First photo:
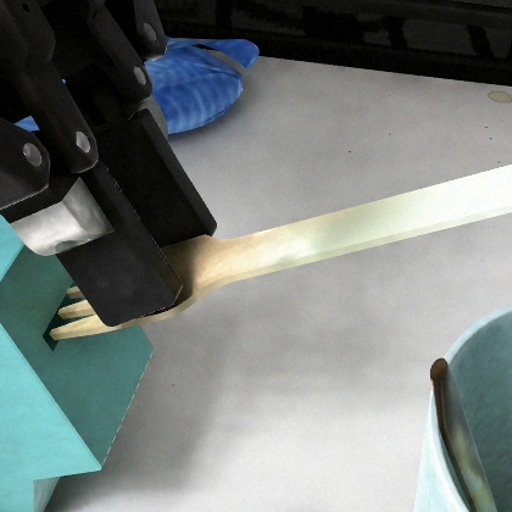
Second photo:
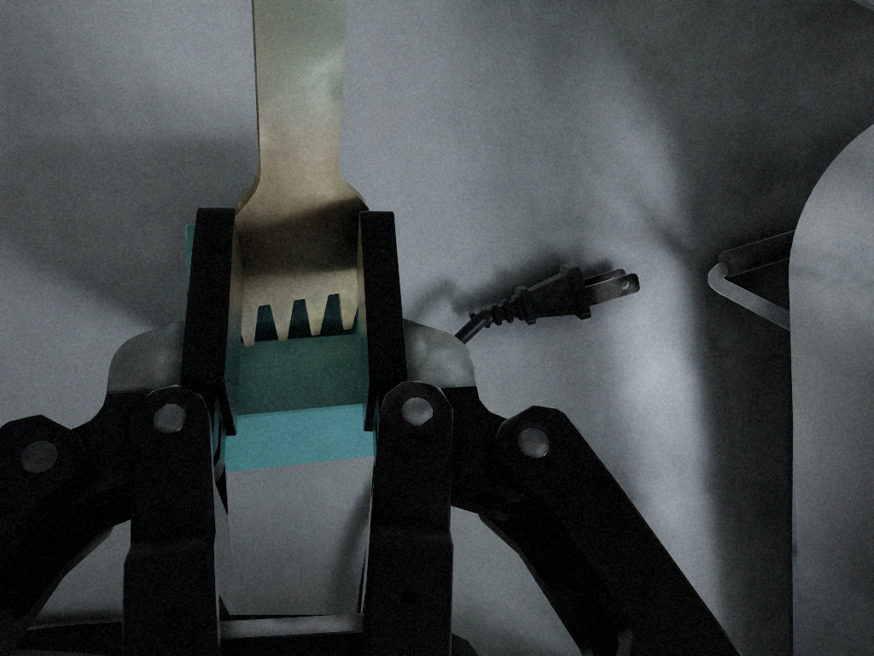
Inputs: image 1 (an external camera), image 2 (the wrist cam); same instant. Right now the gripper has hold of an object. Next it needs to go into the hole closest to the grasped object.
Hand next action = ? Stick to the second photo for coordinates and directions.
Swing the object's rear end 2° away from the camera, pivoting on its leading end. Turn it 7° clockwise, as seen from its rear end. Move the object 2 mm left and 2 mm away from the camera. Then guide it straight in.

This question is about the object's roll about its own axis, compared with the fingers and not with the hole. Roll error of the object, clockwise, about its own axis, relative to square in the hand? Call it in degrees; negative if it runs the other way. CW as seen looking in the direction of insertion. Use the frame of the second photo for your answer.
-12
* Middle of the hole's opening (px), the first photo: (69, 305)
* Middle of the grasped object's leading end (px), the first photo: (64, 303)
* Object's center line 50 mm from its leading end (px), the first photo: (226, 261)
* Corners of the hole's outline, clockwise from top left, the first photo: (84, 262), (93, 277), (52, 352), (42, 336)
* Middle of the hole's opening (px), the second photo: (291, 329)
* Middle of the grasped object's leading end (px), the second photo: (298, 334)
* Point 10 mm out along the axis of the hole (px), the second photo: (291, 301)
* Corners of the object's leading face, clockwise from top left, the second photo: (242, 339), (350, 321), (352, 328), (244, 347)
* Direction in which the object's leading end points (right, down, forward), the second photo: [-0.14, 0.60, 0.79]
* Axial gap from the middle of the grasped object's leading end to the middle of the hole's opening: 0 mm
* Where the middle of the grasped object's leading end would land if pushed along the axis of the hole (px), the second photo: (298, 334)
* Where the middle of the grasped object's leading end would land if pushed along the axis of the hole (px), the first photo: (64, 304)

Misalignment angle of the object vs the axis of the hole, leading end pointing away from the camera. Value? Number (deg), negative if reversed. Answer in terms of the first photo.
1

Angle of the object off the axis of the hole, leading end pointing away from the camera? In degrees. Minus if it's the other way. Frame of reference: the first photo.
1

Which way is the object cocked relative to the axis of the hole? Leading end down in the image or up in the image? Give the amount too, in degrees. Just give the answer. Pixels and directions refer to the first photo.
Down, 2°

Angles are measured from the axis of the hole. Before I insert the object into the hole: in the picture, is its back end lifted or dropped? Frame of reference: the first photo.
Lifted
